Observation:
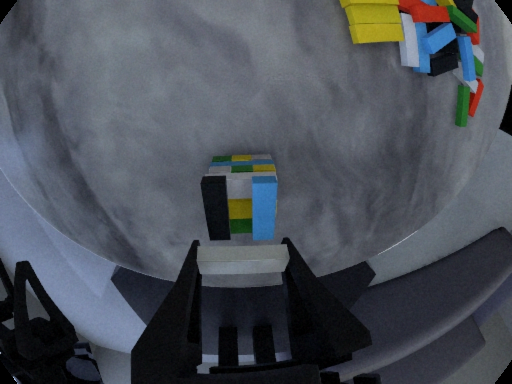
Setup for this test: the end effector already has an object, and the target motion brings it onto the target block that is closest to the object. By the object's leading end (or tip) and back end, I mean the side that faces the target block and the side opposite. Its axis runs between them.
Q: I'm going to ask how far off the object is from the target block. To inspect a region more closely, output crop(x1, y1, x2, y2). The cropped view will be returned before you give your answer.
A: crop(150, 160, 290, 300)
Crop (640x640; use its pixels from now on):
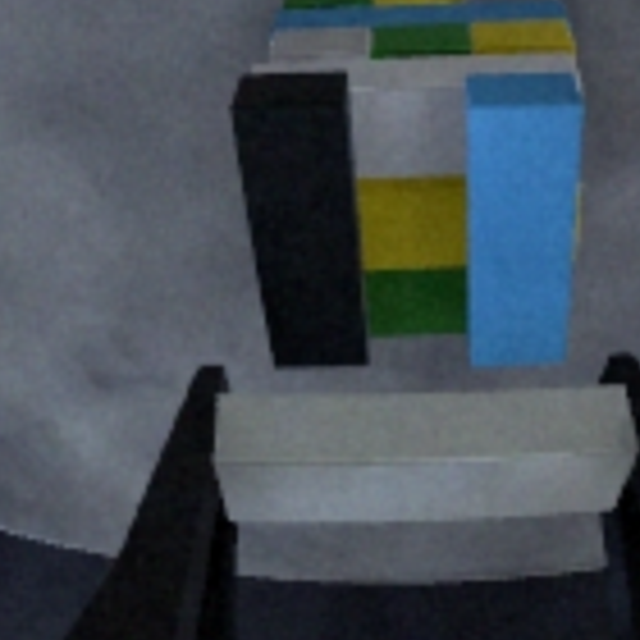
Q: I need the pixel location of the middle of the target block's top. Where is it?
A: x=413, y=232
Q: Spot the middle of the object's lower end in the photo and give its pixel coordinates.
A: x=422, y=425
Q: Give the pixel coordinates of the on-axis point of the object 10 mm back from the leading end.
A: x=427, y=492
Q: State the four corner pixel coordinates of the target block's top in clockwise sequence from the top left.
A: x=356, y=191, x=467, y=187, x=467, y=269, x=363, y=273
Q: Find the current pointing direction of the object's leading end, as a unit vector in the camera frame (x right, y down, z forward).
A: [-0.10, -0.67, 0.74]
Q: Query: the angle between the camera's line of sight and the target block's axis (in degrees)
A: 37.0°
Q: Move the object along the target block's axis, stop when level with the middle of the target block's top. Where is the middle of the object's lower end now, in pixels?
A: x=415, y=230
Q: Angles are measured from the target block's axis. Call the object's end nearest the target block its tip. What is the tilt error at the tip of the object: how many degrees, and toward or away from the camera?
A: 10.1° toward the camera
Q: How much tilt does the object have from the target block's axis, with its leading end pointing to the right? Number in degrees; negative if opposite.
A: -1.7
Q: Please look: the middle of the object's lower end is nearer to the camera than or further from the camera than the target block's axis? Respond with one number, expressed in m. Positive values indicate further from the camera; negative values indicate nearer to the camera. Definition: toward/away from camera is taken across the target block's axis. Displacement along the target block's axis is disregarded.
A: -0.0003
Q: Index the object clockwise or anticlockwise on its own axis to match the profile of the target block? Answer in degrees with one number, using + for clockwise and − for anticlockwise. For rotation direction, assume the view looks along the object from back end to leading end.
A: -3.8
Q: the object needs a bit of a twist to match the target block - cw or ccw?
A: ccw
